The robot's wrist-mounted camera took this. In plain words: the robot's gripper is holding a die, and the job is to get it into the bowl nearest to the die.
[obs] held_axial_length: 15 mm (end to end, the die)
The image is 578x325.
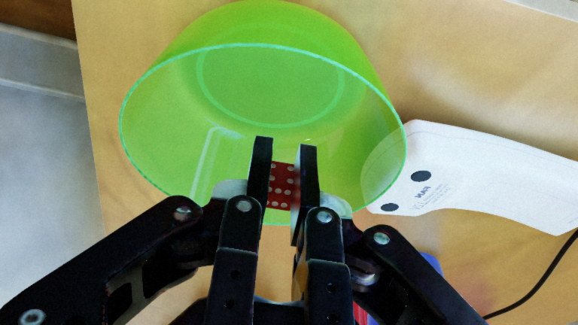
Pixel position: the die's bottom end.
[278, 173]
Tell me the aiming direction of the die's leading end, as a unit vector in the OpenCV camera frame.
[0.02, -0.65, 0.76]
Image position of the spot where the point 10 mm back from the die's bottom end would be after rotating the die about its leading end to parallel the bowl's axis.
[276, 193]
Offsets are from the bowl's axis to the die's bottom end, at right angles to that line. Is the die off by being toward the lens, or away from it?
Away from the lens, 6.4 mm.
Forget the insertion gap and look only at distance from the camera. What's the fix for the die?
Move it toward the camera.
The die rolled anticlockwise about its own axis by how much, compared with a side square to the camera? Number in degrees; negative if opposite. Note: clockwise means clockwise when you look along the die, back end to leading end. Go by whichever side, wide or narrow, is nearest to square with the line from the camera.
-8
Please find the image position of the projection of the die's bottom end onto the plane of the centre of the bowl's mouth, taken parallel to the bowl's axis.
[278, 167]
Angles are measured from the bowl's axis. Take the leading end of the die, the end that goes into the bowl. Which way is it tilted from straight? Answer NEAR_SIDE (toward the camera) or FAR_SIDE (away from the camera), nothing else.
FAR_SIDE
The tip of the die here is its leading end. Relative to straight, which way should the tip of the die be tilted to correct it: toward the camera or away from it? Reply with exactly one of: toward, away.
toward
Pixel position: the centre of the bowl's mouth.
[262, 157]
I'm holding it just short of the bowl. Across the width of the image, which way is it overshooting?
To the right.
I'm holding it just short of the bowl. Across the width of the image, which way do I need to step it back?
To the left.
